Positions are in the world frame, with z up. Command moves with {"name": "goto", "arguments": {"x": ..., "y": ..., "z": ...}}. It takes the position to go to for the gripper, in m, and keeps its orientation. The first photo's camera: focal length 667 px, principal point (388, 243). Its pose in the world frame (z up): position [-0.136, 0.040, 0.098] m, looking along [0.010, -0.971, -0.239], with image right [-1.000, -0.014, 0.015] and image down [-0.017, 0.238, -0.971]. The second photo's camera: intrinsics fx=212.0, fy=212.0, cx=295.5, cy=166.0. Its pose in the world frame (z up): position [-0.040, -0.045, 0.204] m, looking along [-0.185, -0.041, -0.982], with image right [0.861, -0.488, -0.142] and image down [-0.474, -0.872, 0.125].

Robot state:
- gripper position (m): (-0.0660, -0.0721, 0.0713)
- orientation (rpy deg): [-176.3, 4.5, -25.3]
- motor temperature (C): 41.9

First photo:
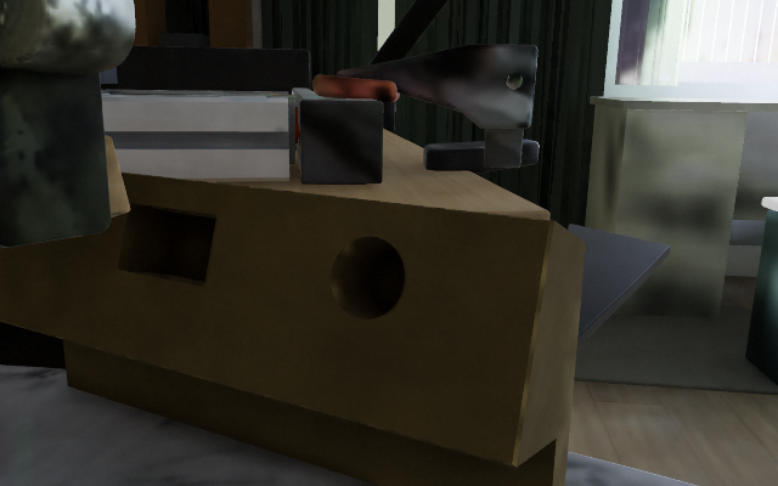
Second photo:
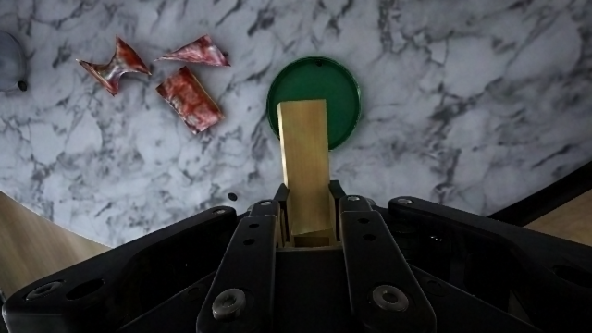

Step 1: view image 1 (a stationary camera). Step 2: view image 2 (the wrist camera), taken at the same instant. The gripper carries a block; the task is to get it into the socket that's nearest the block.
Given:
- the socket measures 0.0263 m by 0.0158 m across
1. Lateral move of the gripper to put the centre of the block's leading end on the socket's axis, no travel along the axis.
{"name": "goto", "arguments": {"x": -0.0662, "y": -0.0693, "z": 0.0641}}
